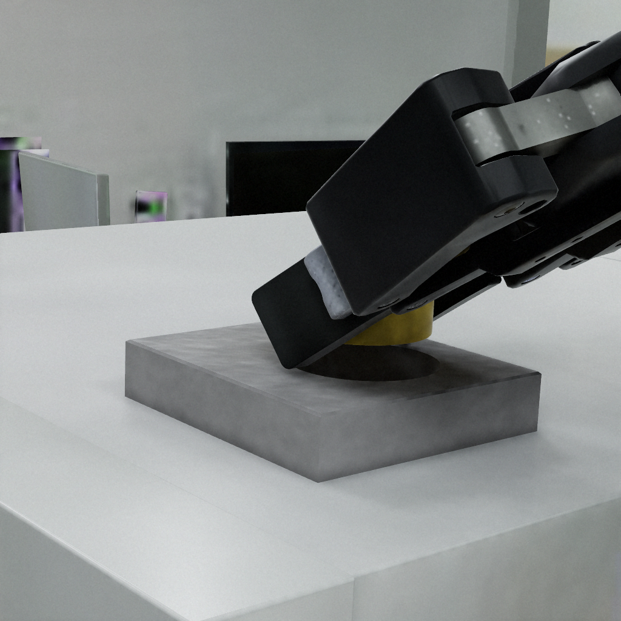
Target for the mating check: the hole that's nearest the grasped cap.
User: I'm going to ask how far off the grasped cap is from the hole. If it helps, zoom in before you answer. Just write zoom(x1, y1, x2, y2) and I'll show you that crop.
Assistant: zoom(210, 180, 490, 460)
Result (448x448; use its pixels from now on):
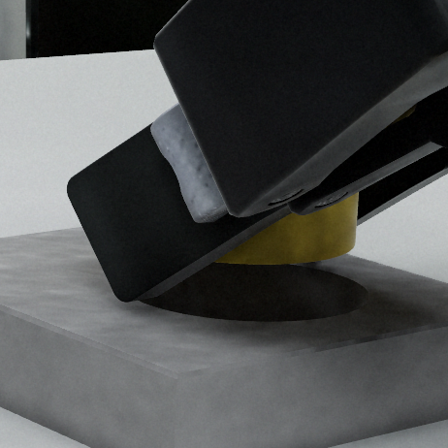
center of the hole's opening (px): [245, 288]
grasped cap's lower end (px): [235, 237]
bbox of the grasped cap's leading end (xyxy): [117, 213, 355, 265]
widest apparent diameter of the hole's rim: 248 px
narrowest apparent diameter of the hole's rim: 61 px
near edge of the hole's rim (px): [244, 320]
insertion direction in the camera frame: [-0.04, 0.98, 0.21]
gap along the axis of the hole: 8 mm
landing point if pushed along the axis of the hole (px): [233, 287]
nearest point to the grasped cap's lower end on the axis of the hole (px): [247, 239]
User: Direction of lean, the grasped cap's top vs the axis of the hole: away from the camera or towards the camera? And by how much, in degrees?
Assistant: away, 1°
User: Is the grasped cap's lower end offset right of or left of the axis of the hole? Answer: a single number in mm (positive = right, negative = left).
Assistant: -2
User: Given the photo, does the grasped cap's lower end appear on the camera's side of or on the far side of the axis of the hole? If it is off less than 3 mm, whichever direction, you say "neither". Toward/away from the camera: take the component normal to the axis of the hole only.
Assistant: neither
